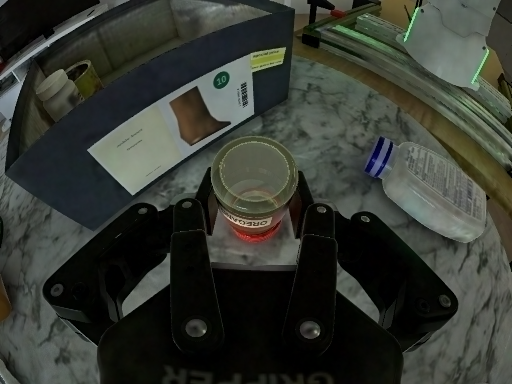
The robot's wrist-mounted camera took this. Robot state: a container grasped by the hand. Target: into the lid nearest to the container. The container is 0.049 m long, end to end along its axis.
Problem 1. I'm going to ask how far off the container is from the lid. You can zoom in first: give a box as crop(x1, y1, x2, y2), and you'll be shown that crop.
crop(160, 150, 310, 300)
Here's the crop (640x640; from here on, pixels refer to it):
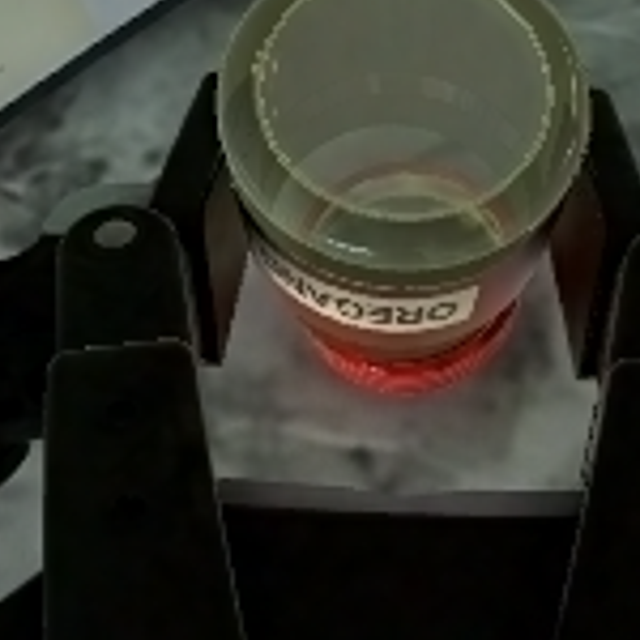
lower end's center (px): [393, 237]
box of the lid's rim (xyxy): [299, 168, 511, 363]
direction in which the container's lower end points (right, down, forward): [-0.04, 0.42, 0.91]
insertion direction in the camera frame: [0.04, 0.47, 0.88]
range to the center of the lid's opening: 18.7 cm
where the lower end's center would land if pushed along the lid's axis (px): [401, 300]

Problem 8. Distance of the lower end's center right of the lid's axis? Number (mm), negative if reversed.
-1.5

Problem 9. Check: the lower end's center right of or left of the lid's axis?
left

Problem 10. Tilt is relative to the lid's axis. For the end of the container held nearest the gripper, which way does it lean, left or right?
right

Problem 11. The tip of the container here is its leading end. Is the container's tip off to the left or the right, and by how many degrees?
The left, 4°

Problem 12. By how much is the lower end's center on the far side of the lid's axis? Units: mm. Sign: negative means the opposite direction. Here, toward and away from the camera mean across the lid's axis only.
-7.6

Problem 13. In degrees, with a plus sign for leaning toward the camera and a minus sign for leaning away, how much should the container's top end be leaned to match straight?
-3°
